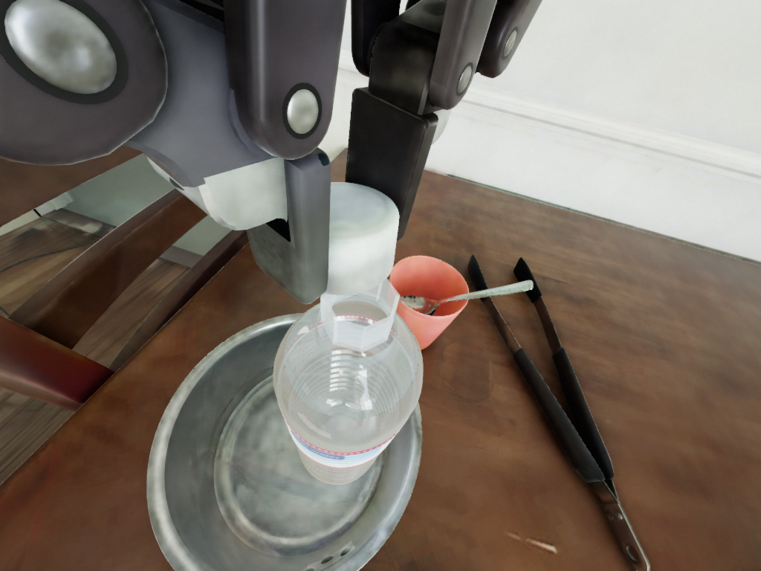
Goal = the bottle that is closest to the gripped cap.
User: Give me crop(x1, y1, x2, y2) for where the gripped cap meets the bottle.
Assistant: crop(230, 190, 450, 410)
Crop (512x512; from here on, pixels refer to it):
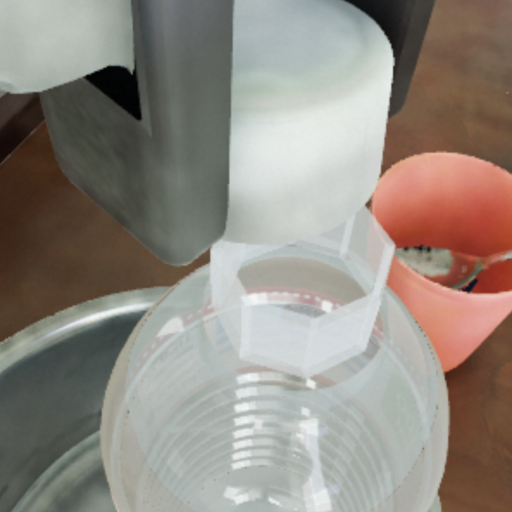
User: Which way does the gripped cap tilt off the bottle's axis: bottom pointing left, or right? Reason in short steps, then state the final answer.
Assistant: Bottom at [262, 157]
10 mm back along its center line: [261, 90]
If it were straight, that would be at [266, 94]
The difference has a component of 5.4 px left
At about 8.77 px/mm, that's 5.4 / 8.77 = 0.6 mm
Its tail end leans asin(0.6 / 10) = 3° that way, so its bottom points right
=> right
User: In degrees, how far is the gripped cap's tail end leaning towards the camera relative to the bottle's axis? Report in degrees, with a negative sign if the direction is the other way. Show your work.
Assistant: Bottom at [262, 157]
10 mm back along its center line: [261, 90]
If it were straight, that would be at [266, 94]
The difference has a component of 3.0 px away from the camera
At about 5.45 px/mm, that's 3.0 / 5.45 = 0.6 mm
Its tail end leans asin(0.6 / 10) = 3° that way, so its bottom points towards the camera
=> -3
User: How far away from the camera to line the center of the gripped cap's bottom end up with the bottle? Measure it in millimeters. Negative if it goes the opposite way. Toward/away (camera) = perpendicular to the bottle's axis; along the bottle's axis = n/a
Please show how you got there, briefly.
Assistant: Bottom at [262, 157], bottle at [306, 247]
Gap along the axis ≈ 9.6 mm
Pushed straight on, it lands at [259, 208]
Its miss has a component of 34.1 px away from the camera
Scale that way ≈ 5.65 px/mm
Offset = 34.1 / 5.65 = 6.0 mm
=> -6.0
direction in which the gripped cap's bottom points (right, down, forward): [-0.09, 0.70, 0.71]
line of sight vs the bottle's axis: 39 deg
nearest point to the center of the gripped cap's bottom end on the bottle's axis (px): [313, 198]
